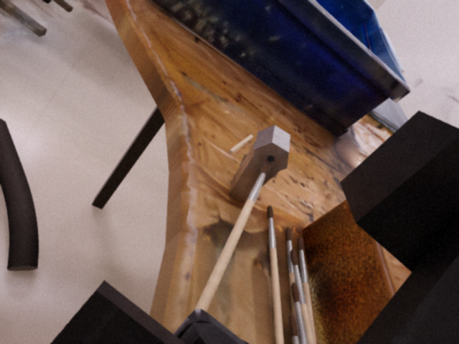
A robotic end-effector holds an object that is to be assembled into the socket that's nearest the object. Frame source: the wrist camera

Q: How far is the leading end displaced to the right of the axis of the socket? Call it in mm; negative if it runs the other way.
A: -1.1
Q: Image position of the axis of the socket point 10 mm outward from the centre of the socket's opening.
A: (269, 165)
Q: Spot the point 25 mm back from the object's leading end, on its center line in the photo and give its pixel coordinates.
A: (260, 179)
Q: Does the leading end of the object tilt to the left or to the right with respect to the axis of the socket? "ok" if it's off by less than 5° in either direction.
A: Right
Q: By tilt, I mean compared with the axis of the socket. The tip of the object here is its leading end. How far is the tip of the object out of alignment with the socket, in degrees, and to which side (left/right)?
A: 9.2 degrees, right
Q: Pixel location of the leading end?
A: (268, 162)
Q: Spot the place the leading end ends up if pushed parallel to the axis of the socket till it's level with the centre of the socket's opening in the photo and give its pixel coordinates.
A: (268, 160)
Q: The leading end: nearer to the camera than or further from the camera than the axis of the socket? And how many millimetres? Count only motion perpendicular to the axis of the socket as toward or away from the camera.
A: 2.1 mm further
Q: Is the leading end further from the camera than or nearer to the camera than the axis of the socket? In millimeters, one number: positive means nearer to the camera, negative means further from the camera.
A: -2.1
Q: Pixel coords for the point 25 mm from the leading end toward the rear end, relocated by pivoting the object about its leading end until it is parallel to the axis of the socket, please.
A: (265, 180)
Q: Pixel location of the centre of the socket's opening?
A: (270, 158)
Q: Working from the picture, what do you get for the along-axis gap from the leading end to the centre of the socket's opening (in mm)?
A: 2.7
